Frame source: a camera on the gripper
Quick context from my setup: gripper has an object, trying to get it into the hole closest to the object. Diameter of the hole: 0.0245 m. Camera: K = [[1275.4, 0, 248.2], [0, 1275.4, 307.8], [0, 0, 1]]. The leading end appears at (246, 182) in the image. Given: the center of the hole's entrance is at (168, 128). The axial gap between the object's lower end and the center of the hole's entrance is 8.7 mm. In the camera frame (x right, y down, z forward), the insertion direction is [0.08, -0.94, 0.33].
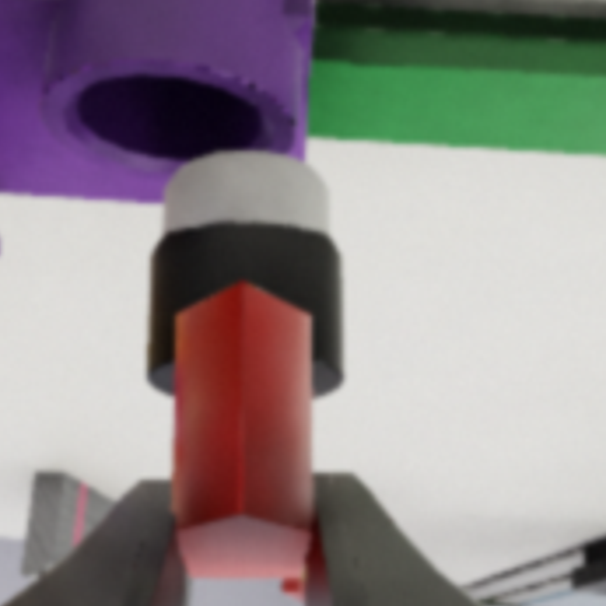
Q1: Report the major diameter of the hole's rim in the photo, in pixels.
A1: 201 px

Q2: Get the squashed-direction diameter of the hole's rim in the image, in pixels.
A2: 92 px

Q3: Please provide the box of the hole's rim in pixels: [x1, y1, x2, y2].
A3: [68, 76, 268, 172]

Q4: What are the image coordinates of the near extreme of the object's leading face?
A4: (253, 146)

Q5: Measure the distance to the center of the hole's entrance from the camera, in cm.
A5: 17.0 cm

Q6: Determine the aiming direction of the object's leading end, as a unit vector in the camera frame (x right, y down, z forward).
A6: [0.01, -0.95, 0.33]

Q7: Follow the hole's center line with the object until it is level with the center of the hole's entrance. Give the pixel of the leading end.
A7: (252, 121)

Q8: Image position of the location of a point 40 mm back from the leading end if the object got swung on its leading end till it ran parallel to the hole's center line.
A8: (219, 493)

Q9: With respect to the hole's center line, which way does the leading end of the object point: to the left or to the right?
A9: left

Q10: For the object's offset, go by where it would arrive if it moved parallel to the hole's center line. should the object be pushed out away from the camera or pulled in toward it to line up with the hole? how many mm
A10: pushed out away from the camera, 4.6 mm

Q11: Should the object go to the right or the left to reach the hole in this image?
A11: The left

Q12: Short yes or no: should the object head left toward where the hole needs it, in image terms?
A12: Yes
